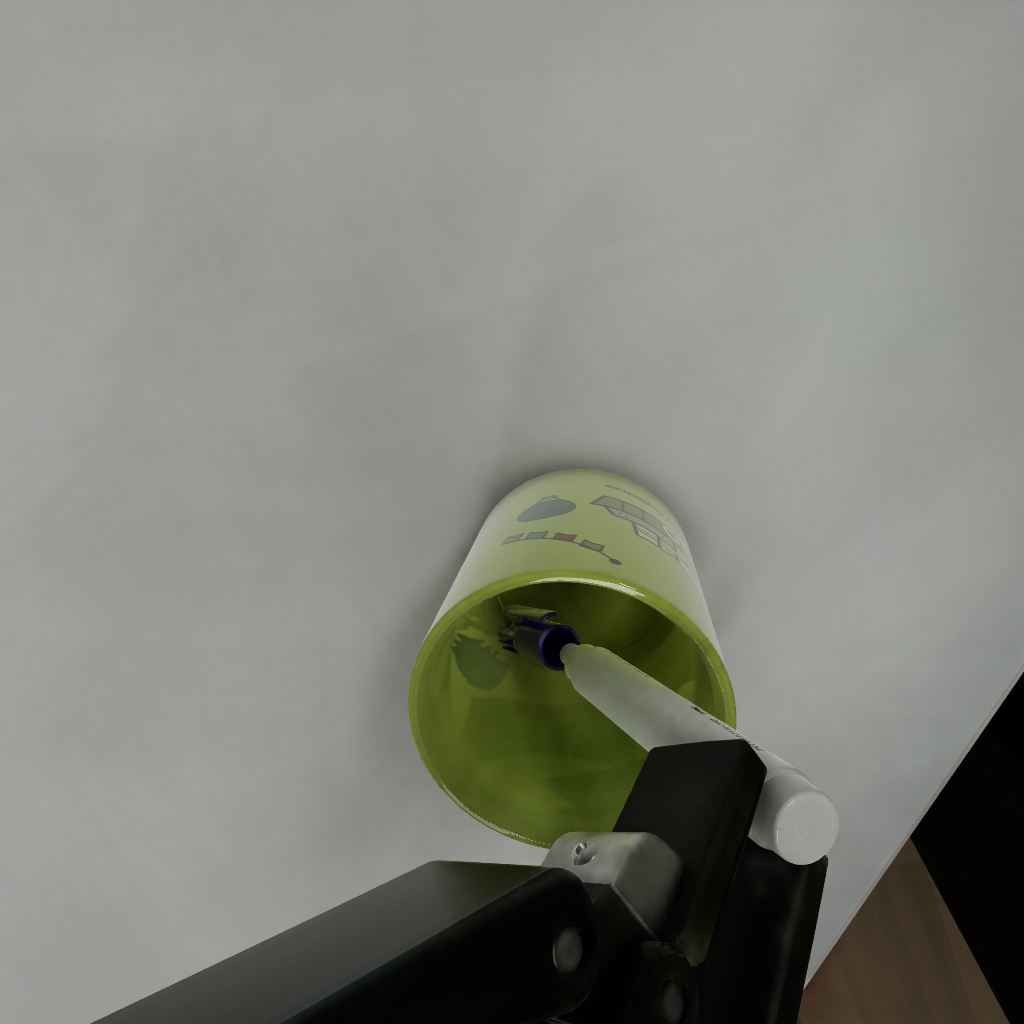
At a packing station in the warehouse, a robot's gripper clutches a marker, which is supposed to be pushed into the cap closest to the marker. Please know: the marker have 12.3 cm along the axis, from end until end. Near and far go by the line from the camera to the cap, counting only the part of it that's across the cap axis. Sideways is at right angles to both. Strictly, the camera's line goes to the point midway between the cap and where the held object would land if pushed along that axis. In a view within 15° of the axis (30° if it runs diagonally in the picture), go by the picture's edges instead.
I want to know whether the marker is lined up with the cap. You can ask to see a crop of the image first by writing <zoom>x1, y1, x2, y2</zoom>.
<zoom>510, 580, 620, 690</zoom>
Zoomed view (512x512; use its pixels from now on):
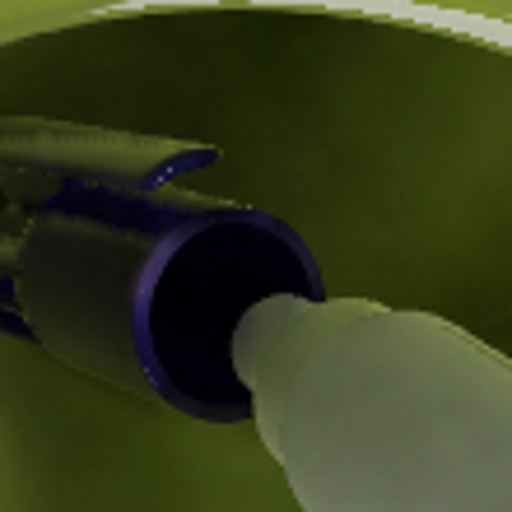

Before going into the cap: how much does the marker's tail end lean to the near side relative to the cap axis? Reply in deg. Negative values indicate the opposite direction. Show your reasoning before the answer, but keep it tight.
If it were straight, the marker would be seen about 28° from end-on
It's seen about 24° from end-on
Its tail end leans 28 - 24 = 4° to the near side, so its leading end points to the far side
So: 4

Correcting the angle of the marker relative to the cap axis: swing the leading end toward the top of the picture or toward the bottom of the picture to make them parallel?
Down
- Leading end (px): (245, 319)
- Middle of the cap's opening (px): (232, 315)
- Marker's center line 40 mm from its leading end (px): (465, 482)
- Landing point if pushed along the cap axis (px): (230, 315)
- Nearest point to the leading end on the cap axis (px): (247, 319)
